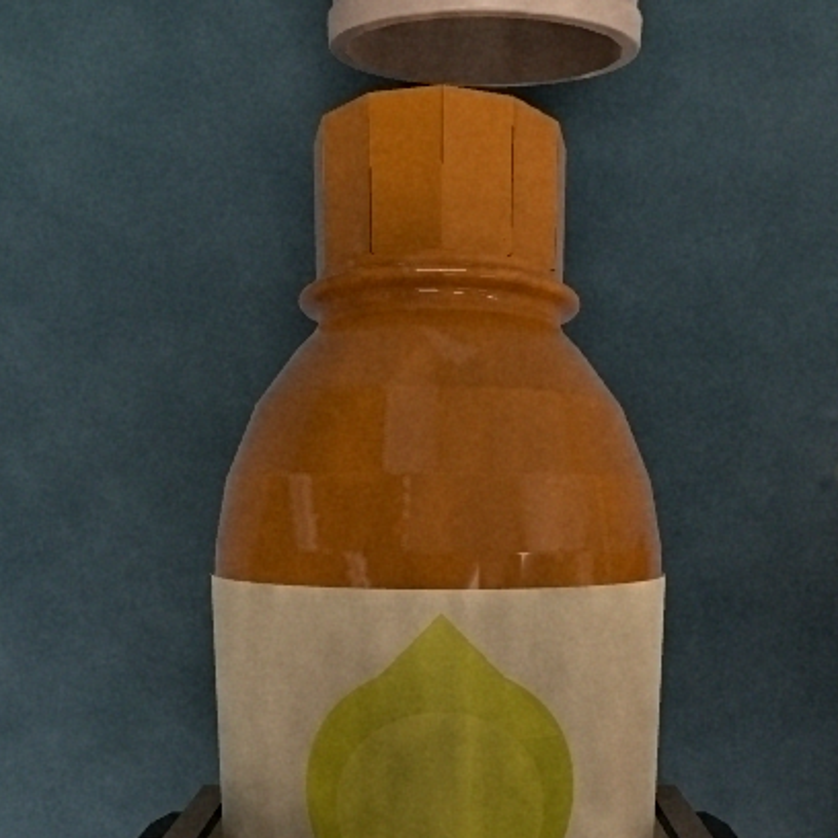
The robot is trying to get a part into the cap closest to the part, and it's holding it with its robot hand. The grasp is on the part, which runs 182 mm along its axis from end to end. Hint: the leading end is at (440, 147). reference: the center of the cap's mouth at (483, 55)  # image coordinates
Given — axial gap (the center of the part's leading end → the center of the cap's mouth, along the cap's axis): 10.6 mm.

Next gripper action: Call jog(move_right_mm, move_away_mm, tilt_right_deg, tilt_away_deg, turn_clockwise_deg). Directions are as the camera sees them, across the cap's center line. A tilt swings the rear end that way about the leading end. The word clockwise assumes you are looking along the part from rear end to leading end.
jog(5.9, -1.4, 0, 14, 0)
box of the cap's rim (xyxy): [346, 16, 622, 83]
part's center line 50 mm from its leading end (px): (440, 506)
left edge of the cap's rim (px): (345, 53)
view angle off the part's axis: 69 degrees
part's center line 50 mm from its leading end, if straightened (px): (441, 497)
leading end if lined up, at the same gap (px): (482, 146)
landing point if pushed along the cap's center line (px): (440, 57)
